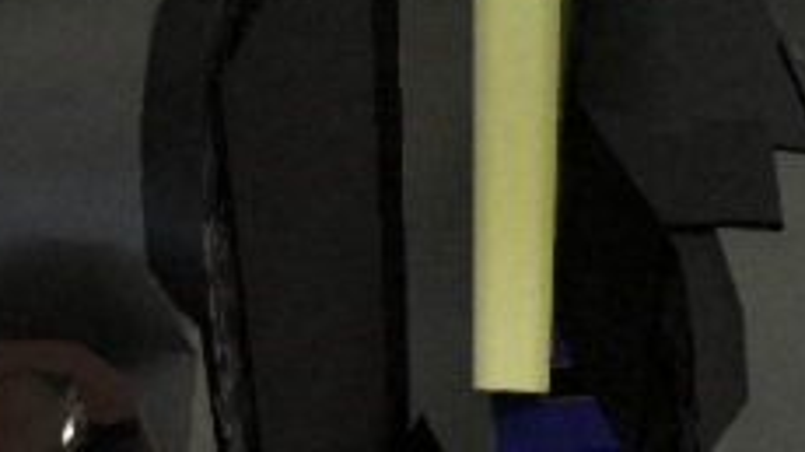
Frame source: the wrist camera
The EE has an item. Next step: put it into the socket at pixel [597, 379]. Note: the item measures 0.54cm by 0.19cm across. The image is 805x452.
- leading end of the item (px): (512, 380)
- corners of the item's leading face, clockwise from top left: (475, 369), (549, 372), (548, 391), (474, 388)
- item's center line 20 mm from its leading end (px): (515, 171)
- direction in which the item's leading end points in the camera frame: [0.01, 0.82, 0.57]
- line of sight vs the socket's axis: 56 degrees
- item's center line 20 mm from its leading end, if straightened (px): (499, 134)
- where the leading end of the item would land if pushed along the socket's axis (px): (512, 393)
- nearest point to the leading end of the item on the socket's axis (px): (596, 366)

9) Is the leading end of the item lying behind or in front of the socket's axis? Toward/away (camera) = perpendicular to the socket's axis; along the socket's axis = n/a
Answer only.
in front

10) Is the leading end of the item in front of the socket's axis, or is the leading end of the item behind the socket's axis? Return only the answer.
in front

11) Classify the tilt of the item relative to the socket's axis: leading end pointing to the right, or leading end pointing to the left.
left

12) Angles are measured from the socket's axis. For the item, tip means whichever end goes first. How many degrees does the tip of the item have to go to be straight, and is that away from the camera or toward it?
13°, toward the camera

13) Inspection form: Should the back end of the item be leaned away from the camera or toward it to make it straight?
The back end should be leaned 13° away from the camera.
